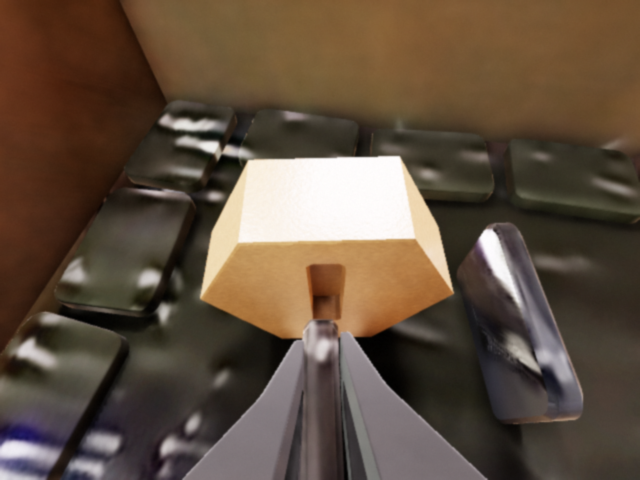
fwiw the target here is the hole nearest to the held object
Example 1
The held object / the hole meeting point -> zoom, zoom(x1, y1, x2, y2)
zoom(180, 140, 520, 480)
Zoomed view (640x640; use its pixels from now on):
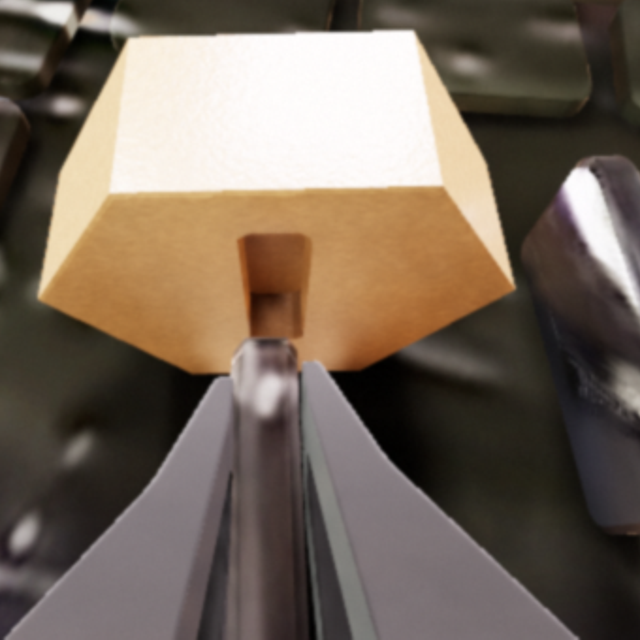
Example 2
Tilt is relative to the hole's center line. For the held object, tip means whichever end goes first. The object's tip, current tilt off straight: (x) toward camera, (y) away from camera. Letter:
x
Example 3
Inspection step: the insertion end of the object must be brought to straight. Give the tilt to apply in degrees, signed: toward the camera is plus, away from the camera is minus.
-7°
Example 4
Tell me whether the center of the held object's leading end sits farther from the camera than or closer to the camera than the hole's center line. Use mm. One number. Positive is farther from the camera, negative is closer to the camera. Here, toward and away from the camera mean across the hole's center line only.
+3
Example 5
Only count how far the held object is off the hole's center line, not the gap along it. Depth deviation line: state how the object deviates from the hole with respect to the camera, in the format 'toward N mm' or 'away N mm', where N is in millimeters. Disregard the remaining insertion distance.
away 3 mm
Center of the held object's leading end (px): (267, 356)
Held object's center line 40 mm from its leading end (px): (271, 571)
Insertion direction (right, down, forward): [-0.02, -0.86, 0.51]
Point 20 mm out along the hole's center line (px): (278, 389)
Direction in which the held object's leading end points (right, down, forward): [-0.02, -0.91, 0.41]
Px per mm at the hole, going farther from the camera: 1.6
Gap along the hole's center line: 12 mm
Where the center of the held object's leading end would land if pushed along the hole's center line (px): (266, 301)
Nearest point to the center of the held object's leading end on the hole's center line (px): (277, 352)
